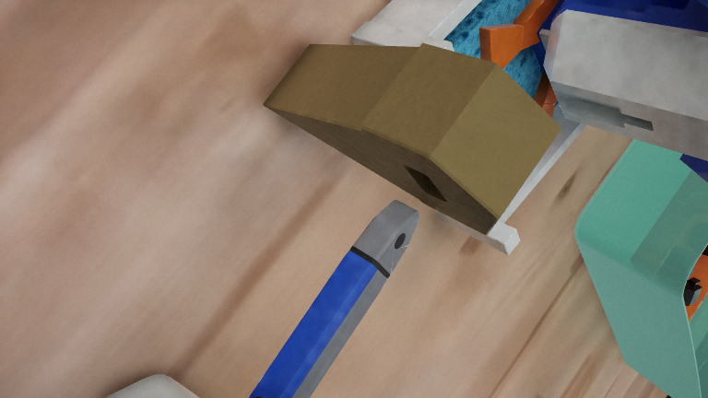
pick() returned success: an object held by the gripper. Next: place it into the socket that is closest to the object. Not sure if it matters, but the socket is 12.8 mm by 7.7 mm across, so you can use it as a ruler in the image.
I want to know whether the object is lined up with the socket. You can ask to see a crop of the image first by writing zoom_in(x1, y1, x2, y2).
zoom_in(280, 90, 570, 380)
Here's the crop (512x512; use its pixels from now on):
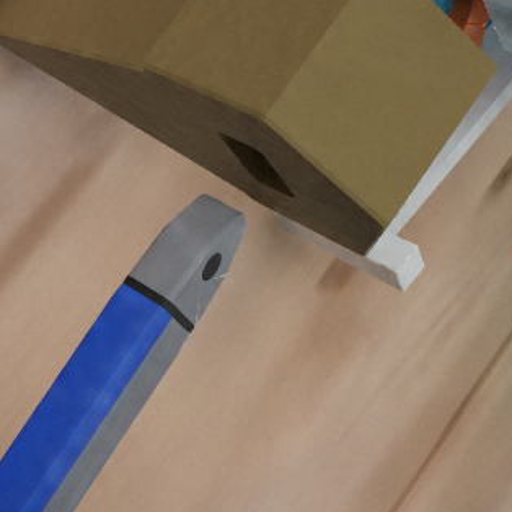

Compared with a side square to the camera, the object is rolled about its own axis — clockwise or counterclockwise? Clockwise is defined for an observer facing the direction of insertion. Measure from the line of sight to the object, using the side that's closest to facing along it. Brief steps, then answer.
Across its leading end, its midline runs from (204, 193) to (248, 217)
Square to the camera, that would run from (203, 190) to (249, 220)
So it's rolled about 25° counterclockwise
Answer: Counterclockwise

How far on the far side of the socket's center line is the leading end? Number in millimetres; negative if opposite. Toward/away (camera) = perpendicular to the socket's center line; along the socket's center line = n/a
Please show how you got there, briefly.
Leading end at (226, 205), socket at (257, 166)
Gap along the axis ≈ 6.0 mm
Pushed straight in, it lands at (253, 168)
Its miss has a component of 4.1 px farther from the camera
Scale that way ≈ 1.73 px/mm
Offset = 4.1 / 1.73 = 2.4 mm
Answer: 2.4

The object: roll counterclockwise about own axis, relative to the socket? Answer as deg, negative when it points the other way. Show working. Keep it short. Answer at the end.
Across its leading end, its midline runs from (204, 193) to (248, 217)
Matched to the socket, that would run from (206, 196) to (246, 215)
So it's rolled about 12° clockwise
Answer: -12

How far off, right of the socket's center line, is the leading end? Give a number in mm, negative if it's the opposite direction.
-0.3

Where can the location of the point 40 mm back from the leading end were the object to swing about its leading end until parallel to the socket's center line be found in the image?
(39, 465)
